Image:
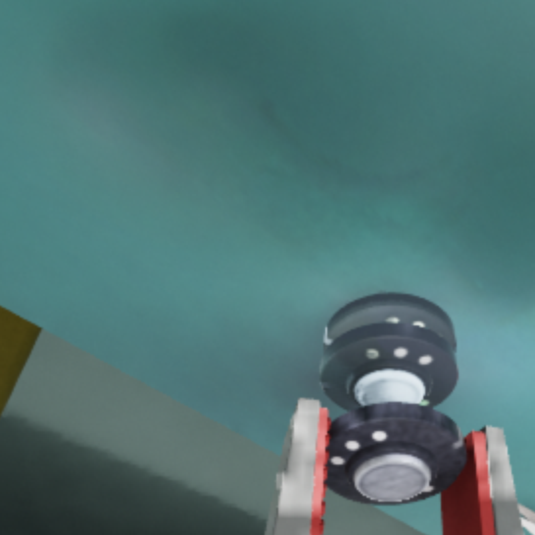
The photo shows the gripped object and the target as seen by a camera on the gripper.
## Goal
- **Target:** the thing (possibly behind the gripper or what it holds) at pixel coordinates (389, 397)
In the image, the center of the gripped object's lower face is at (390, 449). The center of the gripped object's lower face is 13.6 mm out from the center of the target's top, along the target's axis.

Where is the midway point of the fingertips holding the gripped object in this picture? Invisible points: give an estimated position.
(390, 443)
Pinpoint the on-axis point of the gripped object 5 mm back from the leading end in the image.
(391, 466)
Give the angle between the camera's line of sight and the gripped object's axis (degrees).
53.9°
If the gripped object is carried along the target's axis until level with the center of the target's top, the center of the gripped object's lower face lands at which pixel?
(388, 403)
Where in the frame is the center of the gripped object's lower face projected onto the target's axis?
(390, 443)
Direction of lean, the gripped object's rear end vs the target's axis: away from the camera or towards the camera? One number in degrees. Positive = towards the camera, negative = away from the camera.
7.8
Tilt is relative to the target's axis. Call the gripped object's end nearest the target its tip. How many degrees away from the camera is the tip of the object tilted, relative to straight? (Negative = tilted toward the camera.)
7.8°
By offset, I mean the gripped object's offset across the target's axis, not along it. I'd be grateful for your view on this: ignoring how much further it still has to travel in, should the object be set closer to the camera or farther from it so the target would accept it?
closer
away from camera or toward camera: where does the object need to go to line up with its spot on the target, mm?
toward camera, 2.9 mm
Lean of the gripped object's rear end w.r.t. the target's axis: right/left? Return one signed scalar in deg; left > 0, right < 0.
-1.8
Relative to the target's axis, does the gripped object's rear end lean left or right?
right
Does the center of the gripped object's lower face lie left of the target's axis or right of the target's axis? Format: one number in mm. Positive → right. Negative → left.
-0.2
